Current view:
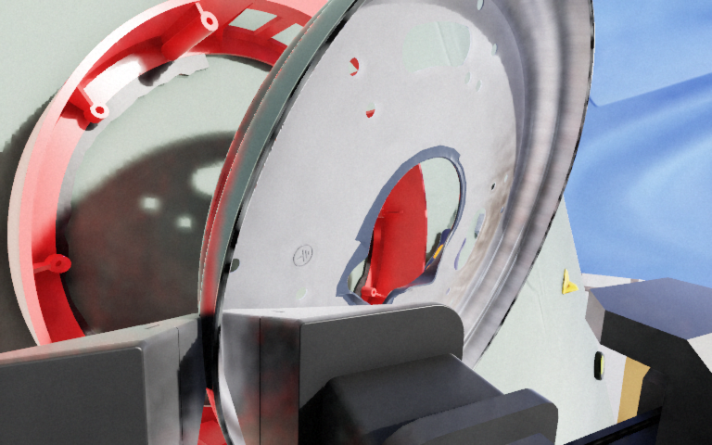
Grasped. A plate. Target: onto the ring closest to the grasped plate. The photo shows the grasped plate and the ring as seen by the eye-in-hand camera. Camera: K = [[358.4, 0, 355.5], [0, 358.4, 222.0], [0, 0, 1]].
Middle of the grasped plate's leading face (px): (397,224)
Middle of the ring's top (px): (316,219)
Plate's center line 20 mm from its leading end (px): (431,241)
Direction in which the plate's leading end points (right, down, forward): [-0.69, -0.36, 0.63]
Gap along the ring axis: 39.1 mm
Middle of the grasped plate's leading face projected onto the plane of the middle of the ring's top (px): (340,224)
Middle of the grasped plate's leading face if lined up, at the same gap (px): (375,219)
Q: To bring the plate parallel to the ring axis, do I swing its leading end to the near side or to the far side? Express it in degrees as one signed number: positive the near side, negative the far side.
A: 0
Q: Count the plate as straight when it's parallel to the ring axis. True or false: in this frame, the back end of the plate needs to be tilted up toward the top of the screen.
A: True
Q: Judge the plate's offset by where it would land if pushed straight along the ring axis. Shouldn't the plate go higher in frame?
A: Yes
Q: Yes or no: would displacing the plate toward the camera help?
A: Yes
